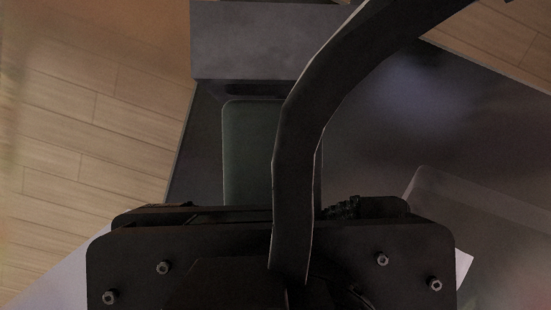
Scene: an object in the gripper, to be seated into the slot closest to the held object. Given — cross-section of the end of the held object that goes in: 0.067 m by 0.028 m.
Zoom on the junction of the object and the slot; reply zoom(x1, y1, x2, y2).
zoom(160, 50, 360, 250)
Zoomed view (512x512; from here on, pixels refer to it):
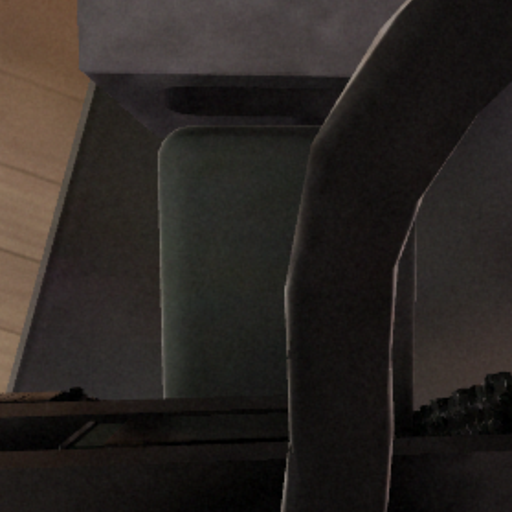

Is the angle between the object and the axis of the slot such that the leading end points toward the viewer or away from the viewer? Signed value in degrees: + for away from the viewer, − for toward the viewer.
-1

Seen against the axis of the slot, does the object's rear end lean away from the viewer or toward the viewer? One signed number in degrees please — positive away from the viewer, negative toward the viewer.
1

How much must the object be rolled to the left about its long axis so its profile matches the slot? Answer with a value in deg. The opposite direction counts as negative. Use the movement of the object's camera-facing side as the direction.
-1

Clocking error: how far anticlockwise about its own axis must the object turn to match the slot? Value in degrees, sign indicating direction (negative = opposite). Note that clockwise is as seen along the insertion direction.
-1
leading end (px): (288, 129)
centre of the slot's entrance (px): (291, 103)
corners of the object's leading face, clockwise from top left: (170, 121), (405, 122), (389, 135), (184, 135)
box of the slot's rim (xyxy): [148, 85, 436, 118]
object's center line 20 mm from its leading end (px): (288, 204)
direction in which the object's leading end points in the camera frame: [0.00, -1.00, -0.08]

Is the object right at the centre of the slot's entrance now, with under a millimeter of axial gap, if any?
no
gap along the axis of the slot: 7.3 mm
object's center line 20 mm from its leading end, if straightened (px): (288, 204)
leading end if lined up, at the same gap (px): (291, 131)
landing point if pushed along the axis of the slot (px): (288, 101)
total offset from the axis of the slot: 2.6 mm
